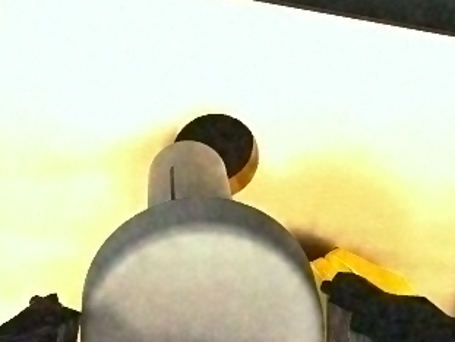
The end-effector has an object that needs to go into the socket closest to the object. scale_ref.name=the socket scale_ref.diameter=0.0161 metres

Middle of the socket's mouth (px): [215, 156]
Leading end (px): [187, 176]
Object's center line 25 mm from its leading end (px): [193, 238]
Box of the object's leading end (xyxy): [148, 139, 226, 212]
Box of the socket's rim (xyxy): [171, 113, 258, 198]
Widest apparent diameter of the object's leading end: 78 px
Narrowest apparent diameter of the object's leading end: 72 px
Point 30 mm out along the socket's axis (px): [226, 201]
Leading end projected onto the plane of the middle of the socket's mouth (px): [186, 168]
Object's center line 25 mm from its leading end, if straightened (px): [192, 216]
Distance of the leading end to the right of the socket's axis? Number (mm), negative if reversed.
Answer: -5.4
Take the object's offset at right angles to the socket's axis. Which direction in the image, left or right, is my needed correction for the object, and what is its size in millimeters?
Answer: Right, 5.4 mm
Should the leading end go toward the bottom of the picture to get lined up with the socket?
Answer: No
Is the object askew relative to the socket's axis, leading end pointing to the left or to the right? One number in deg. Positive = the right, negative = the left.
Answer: 0
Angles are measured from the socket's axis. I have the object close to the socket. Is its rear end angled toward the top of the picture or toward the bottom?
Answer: Bottom
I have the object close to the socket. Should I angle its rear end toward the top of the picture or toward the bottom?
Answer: Top
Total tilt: 8°
